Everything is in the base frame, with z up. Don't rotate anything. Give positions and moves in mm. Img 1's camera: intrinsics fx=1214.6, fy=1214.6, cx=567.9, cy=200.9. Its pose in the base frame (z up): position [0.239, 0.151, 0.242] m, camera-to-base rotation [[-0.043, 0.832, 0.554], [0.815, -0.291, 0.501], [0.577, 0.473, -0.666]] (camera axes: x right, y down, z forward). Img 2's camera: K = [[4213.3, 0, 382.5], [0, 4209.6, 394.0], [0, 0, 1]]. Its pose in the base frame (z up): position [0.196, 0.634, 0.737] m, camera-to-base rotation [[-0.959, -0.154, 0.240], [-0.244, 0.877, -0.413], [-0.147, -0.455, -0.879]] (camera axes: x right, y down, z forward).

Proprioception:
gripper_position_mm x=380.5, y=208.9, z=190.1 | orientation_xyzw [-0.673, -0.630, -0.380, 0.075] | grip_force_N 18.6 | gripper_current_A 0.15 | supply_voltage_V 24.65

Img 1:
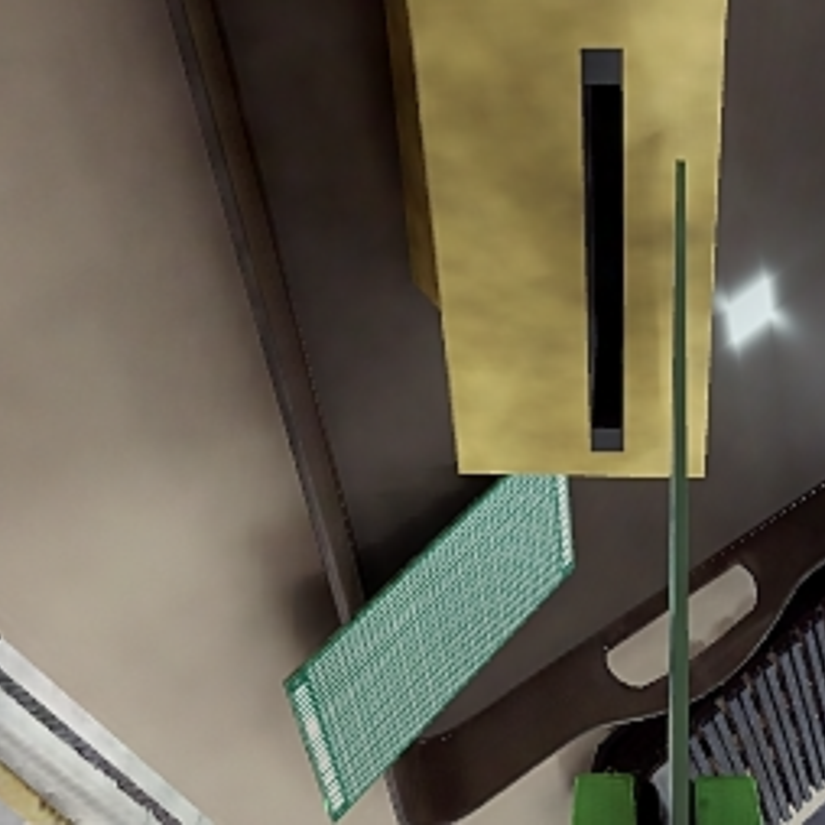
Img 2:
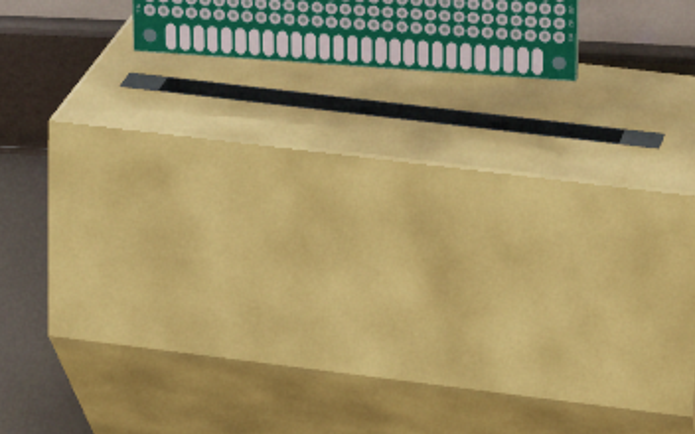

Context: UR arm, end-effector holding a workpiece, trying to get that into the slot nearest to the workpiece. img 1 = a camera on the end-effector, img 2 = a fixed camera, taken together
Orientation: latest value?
[-0.673, -0.630, -0.380, 0.075]

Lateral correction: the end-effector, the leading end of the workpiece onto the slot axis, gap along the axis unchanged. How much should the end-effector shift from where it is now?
x=-3.0, y=-11.4, z=-8.9
